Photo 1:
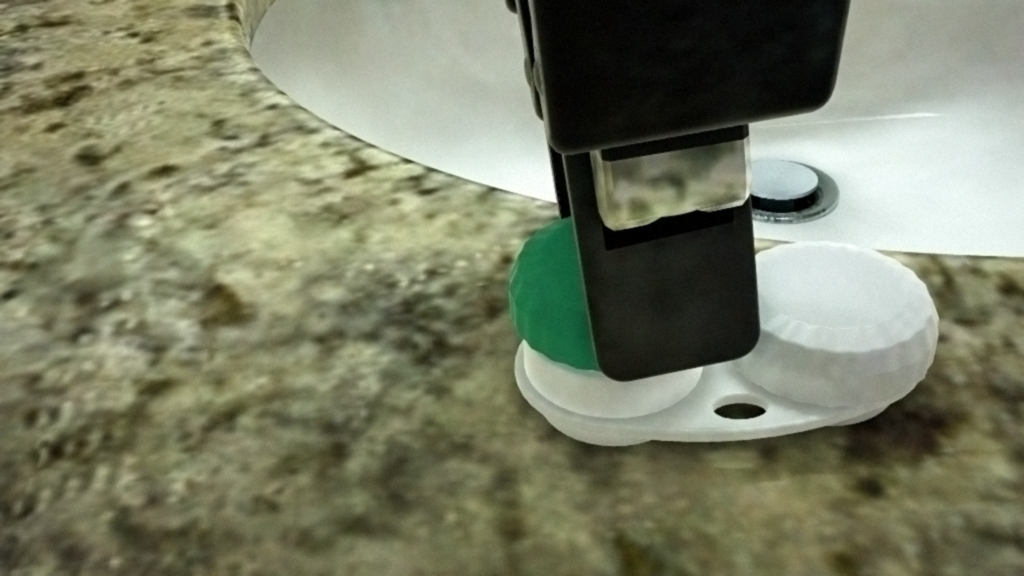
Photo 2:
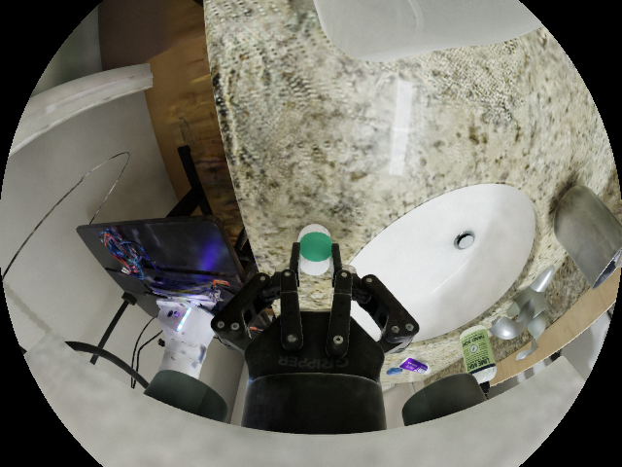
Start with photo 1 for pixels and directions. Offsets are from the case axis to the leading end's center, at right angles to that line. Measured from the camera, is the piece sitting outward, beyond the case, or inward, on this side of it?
Outward

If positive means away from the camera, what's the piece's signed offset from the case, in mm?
+2.2 mm
